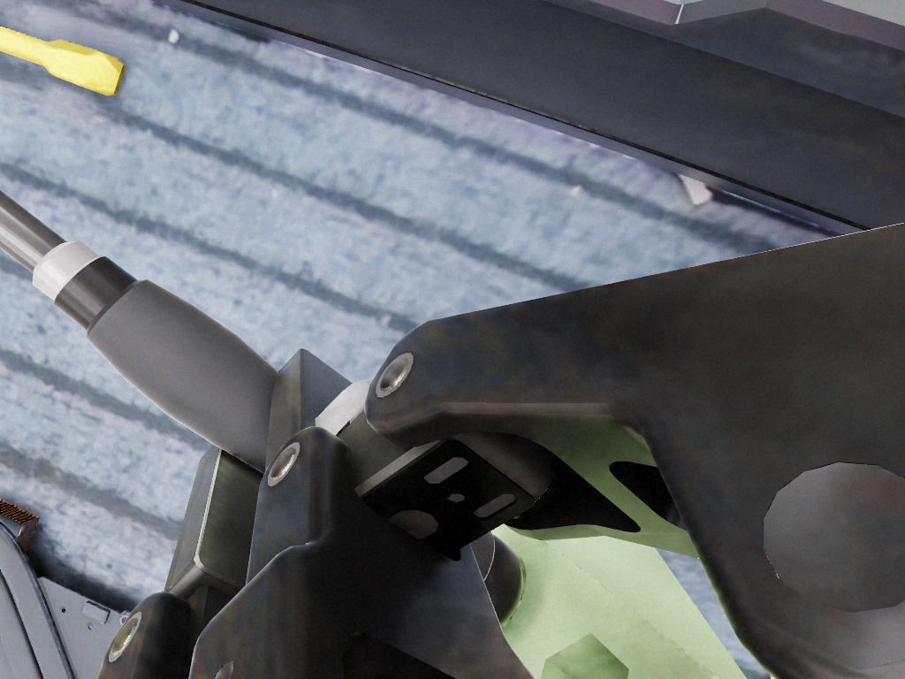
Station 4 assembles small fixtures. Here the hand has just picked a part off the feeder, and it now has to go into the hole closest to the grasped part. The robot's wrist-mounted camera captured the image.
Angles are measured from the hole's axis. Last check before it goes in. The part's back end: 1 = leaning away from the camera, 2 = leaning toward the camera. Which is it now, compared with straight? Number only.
1
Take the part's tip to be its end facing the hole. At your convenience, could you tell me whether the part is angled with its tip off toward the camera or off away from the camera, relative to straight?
Toward
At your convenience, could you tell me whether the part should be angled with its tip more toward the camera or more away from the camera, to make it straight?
Away
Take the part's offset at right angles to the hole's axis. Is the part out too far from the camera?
No
